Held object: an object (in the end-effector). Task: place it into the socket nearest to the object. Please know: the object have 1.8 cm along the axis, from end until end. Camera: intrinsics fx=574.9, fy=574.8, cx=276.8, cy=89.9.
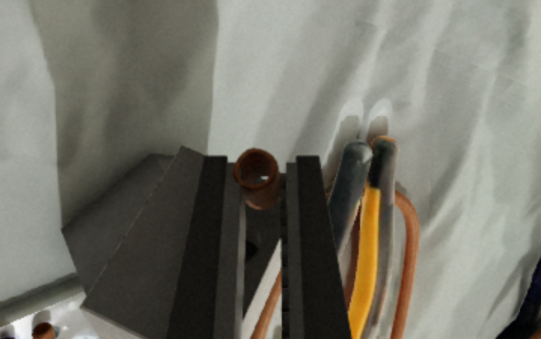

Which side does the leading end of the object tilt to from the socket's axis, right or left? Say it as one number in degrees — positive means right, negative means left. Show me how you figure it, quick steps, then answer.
Leading end at (264, 191)
10 mm back along its center line: (259, 179)
If it were straight, that would be at (267, 168)
The difference has a component of 6.7 px left
At about 4.99 px/mm, that's 6.7 / 4.99 = 1.3 mm
Its back end leans asin(1.3 / 10) = 7° that way, so its leading end points right
=> 7
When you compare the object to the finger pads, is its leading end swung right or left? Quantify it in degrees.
Right, 5 deg
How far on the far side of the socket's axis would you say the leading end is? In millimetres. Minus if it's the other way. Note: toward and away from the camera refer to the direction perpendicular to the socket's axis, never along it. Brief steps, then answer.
Leading end at (264, 191), socket at (237, 242)
Gap along the axis ≈ 22.6 mm
Pushed straight in, it lands at (260, 234)
Its miss has a component of 9.5 px away from the camera
Scale that way ≈ 3.88 px/mm
Offset = 9.5 / 3.88 = 2.4 mm
=> 2.4
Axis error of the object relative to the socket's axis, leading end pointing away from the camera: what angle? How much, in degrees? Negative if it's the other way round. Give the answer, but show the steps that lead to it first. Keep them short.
Leading end at (264, 191)
10 mm back along its center line: (259, 179)
If it were straight, that would be at (267, 168)
The difference has a component of 10.2 px towards the camera
At about 4.4 px/mm, that's 10.2 / 4.4 = 2.3 mm
Its back end leans asin(2.3 / 10) = 13° that way, so its leading end points away from the camera
=> 13
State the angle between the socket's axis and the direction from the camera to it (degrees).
22 deg
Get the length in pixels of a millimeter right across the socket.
4.1
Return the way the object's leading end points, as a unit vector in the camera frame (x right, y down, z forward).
[0.08, 0.41, 0.91]
